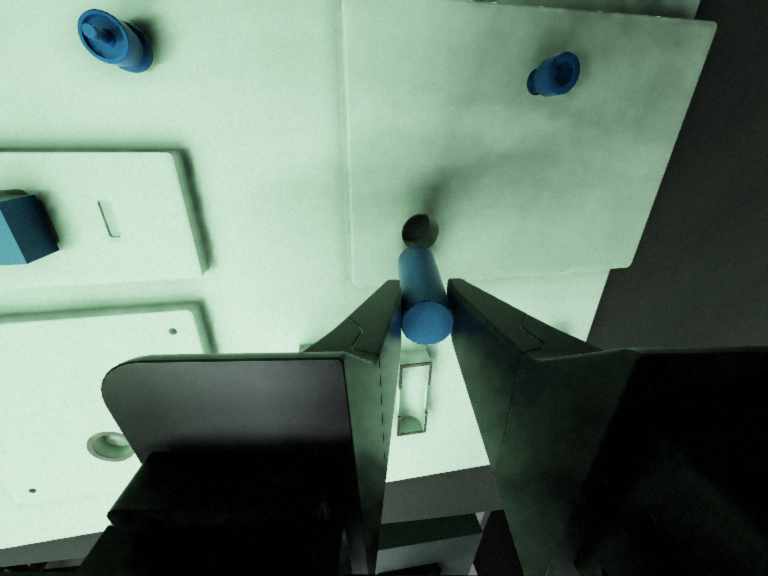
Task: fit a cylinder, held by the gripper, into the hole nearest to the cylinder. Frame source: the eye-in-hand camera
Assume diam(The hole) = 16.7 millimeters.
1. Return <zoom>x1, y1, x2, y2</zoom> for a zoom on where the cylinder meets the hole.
<zoom>340, 190, 520, 370</zoom>
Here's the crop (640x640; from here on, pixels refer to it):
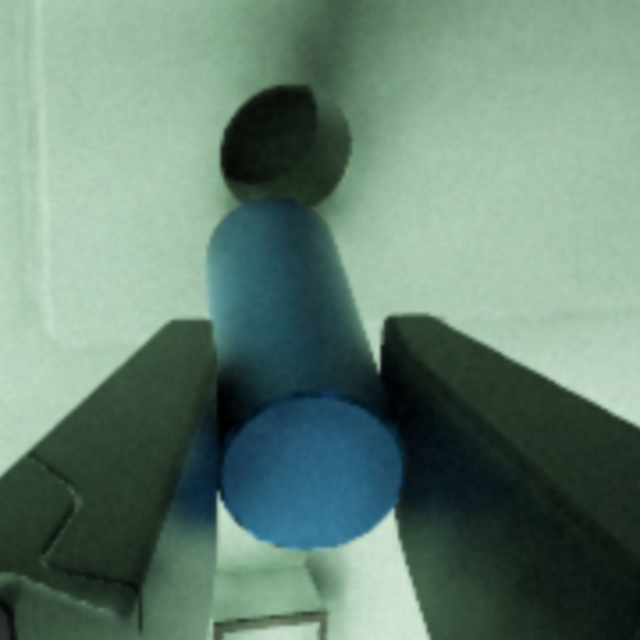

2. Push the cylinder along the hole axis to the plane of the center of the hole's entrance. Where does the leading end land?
(254, 236)

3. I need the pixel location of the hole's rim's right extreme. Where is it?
(351, 148)

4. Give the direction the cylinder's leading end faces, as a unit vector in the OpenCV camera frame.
[0.02, -0.44, 0.90]

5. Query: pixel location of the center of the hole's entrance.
(286, 151)

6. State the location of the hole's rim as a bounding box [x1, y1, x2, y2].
[221, 84, 350, 215]

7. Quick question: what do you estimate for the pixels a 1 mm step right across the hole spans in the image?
7.7

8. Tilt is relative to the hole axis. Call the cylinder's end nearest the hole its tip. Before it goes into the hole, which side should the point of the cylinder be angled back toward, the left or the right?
It should be angled back toward the left.

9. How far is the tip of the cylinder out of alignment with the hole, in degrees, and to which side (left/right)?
12 degrees, right

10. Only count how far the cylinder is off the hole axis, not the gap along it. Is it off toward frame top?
No

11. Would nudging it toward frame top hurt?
No

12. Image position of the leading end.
(271, 258)

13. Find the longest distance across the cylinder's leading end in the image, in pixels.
132 px

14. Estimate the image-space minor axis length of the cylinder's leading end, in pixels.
121 px

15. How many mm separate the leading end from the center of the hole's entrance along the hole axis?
8.1 mm

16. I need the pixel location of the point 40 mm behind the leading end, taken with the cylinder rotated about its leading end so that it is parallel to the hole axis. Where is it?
(388, 413)
